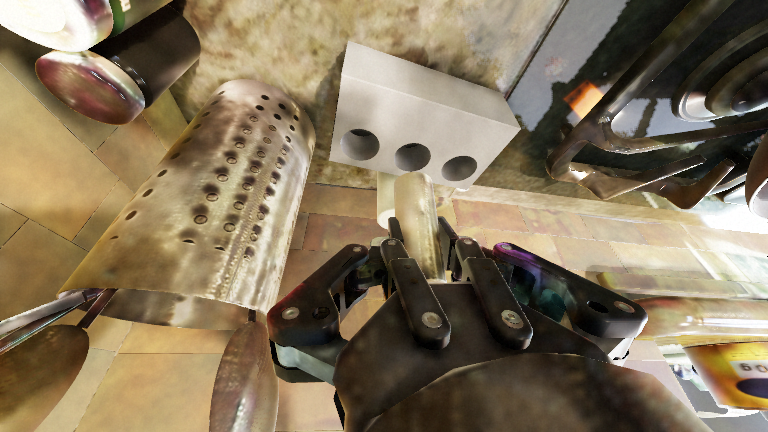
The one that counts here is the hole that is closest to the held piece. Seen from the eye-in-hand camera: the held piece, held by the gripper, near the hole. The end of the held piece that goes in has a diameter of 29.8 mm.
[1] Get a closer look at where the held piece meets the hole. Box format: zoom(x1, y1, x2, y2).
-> zoom(330, 90, 540, 300)
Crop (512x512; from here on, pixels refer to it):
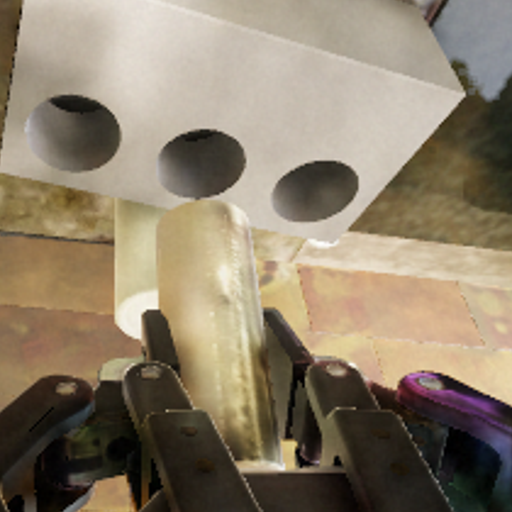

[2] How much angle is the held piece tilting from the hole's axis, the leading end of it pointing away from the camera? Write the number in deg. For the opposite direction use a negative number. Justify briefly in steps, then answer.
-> If it were straight, the held piece would be seen about 48° from end-on
It's seen about 52° from end-on
Its rear end leans 52 - 48 = 4° further from the camera, so its leading end points nearer to the camera
Final answer: -4

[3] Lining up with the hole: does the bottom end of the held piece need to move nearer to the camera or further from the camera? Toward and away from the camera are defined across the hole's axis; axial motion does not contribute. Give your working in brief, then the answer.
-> Leading end at x=201, y=229, hole at x=200, y=166
Gap along the axis ≈ 31.7 mm
Pushed straight in, it lands at x=195, y=162
Its miss has a component of 4.8 px nearer to the camera
Scale that way ≈ 2.19 px/mm
Offset = 4.8 / 2.19 = 2.2 mm
Final answer: further
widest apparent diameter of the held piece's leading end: 94 px
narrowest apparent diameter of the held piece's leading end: 58 px
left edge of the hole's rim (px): x=155, y=172
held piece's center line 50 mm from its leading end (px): x=215, y=373
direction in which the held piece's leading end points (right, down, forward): [-0.01, -0.86, 0.51]
